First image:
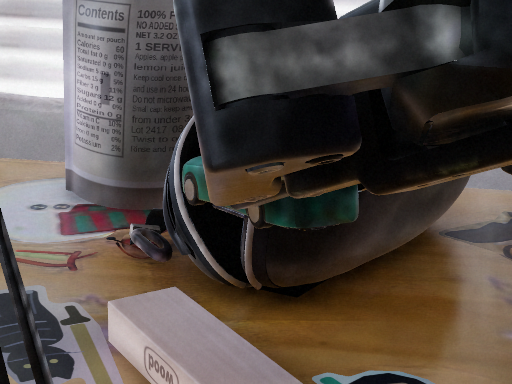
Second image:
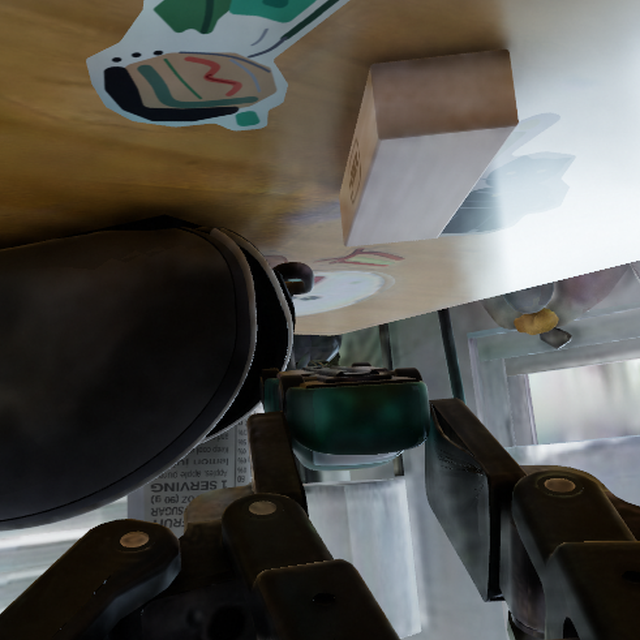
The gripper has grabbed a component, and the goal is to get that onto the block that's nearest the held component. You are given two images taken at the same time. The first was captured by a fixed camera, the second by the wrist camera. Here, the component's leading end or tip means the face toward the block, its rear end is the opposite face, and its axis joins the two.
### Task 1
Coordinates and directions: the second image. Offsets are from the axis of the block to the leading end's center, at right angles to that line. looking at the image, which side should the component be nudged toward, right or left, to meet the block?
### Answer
right
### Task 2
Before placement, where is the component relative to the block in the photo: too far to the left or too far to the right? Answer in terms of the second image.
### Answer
It's too far to the left.
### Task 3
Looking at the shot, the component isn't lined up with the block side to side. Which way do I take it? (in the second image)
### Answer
Right
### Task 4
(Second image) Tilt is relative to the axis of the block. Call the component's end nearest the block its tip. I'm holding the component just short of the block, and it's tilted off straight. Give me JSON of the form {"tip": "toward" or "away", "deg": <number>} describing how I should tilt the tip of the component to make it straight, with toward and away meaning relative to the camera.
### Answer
{"tip": "away", "deg": 8}
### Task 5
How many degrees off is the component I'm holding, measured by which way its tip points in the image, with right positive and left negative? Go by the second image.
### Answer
2°
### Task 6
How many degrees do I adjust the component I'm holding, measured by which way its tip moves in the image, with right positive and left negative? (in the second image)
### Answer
-2°
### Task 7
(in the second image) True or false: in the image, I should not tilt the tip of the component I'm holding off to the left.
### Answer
False
